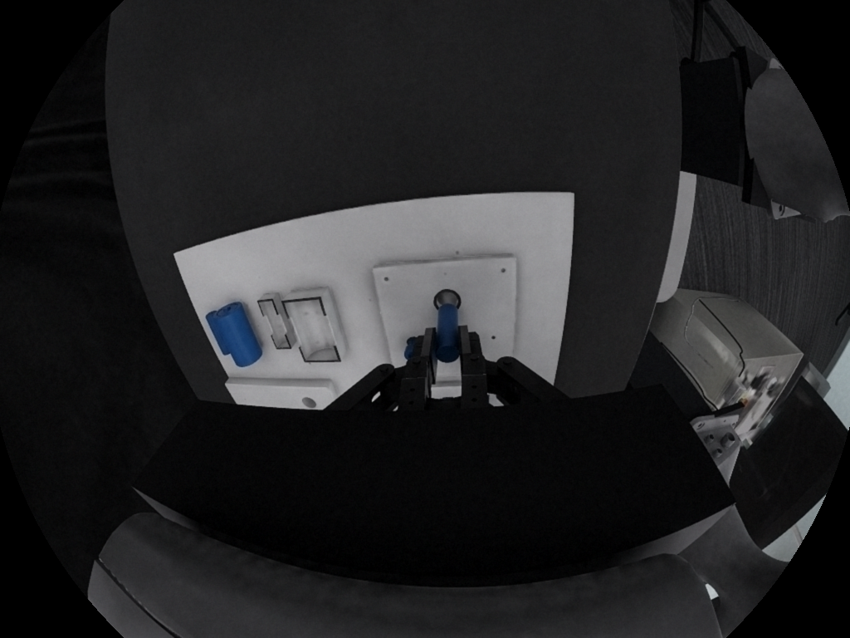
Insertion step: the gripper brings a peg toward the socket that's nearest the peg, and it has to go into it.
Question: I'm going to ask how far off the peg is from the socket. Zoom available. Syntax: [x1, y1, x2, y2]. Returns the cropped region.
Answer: [390, 270, 490, 370]
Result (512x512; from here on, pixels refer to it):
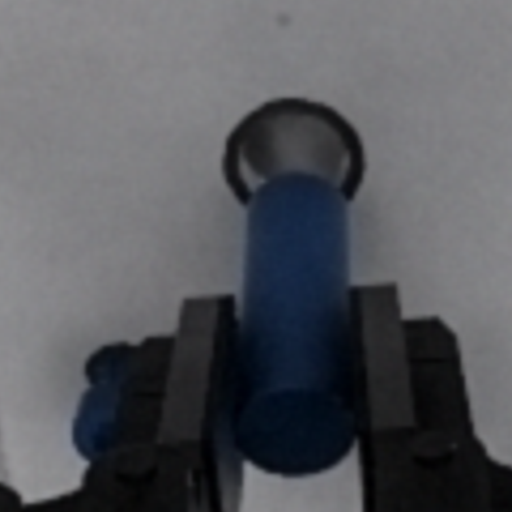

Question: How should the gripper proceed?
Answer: Tilt the peg's rear end 4.3 deg to the near side, pivoting on its leading end. Shift the peg 0.07 cm left and 0.52 cm to the near side. Then slide it straight in.

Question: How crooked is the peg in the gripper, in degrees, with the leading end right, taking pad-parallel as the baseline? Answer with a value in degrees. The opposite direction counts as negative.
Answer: 0.7
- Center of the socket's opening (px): [293, 162]
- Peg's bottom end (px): [297, 215]
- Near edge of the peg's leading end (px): [298, 170]
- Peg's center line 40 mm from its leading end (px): [295, 384]
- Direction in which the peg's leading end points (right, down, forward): [0.07, -0.58, 0.81]
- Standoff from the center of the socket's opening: 0.72 cm
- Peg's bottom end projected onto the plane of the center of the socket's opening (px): [298, 192]
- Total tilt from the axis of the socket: 4.3 deg
